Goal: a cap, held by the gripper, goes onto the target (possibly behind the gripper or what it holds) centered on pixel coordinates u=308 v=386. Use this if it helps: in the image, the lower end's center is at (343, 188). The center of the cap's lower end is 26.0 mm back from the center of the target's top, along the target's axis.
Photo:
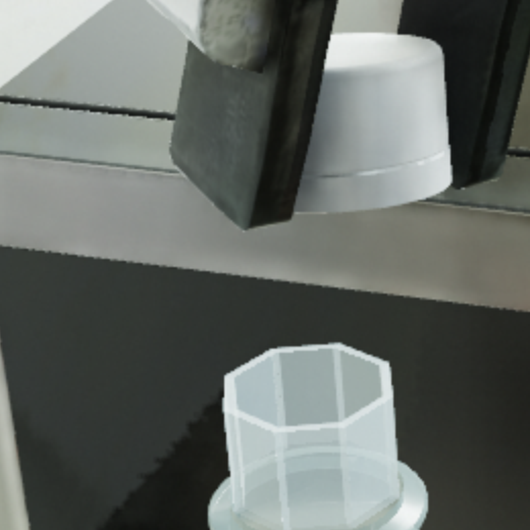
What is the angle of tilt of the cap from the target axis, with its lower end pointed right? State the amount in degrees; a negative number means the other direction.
-1
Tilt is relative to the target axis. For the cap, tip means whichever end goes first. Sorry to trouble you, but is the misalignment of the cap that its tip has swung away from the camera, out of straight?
No
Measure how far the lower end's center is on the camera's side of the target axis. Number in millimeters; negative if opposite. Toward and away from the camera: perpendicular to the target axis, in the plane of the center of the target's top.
-10.5
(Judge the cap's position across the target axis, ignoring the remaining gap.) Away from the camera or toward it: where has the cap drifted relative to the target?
Away from it
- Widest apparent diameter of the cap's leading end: 217 px
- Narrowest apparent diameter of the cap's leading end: 47 px
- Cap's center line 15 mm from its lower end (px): (336, 85)
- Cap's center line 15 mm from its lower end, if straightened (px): (336, 91)
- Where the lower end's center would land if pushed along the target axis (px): (354, 346)
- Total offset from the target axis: 12.8 mm
